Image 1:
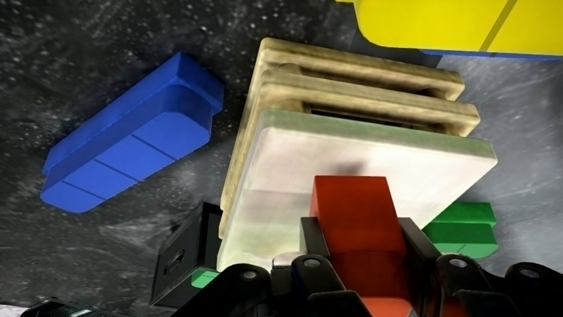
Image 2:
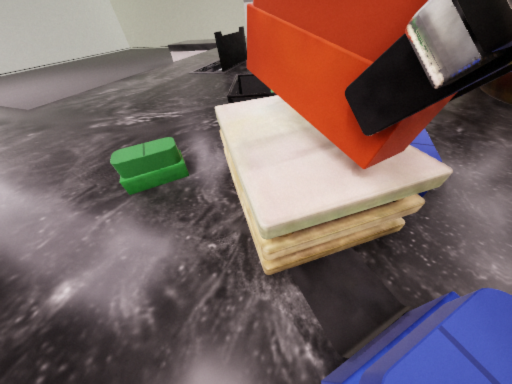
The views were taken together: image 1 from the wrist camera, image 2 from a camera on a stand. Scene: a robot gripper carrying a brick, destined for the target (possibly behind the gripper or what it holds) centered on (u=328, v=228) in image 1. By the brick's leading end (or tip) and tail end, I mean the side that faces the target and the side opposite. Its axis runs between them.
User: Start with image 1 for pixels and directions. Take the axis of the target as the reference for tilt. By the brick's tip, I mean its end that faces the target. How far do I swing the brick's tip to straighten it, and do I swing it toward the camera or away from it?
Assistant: 11°, toward the camera
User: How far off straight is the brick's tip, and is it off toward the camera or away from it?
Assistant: 11°, away from the camera
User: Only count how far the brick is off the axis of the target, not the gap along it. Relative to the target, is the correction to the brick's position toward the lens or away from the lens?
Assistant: Away from the lens
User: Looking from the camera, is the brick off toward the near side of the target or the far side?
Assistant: Near side
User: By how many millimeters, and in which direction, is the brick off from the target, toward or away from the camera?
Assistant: 8 mm toward the camera
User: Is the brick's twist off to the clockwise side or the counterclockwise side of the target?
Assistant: counterclockwise
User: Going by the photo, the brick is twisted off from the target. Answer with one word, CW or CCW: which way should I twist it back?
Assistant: CW
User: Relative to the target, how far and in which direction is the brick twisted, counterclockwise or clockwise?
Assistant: It's twisted 11° counterclockwise.
